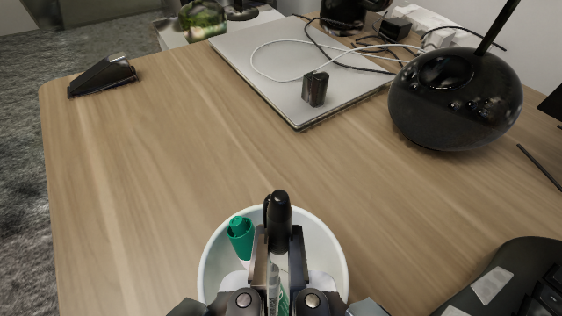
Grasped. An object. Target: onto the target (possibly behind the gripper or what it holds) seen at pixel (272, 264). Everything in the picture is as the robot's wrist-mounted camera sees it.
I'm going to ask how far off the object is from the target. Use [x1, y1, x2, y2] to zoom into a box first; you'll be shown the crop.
[220, 190, 320, 290]
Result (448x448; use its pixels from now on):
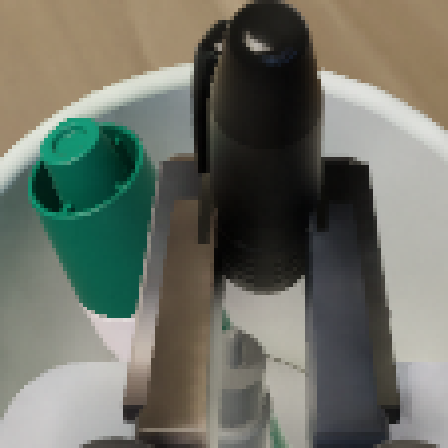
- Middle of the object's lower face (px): x=264, y=242
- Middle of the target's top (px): x=234, y=334
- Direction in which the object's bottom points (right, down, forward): [-0.01, 0.63, 0.77]
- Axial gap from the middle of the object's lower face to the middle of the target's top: 25.9 mm
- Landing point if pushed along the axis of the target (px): x=260, y=310
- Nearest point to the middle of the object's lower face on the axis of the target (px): x=233, y=268
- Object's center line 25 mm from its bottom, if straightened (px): x=268, y=154
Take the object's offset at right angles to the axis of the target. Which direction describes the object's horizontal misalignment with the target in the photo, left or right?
Right
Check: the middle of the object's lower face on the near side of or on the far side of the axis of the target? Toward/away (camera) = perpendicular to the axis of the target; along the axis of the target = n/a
Far side
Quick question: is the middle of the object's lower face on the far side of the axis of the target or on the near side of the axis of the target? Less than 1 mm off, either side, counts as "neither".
Far side
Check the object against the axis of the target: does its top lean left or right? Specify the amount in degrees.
Left, 1 degree
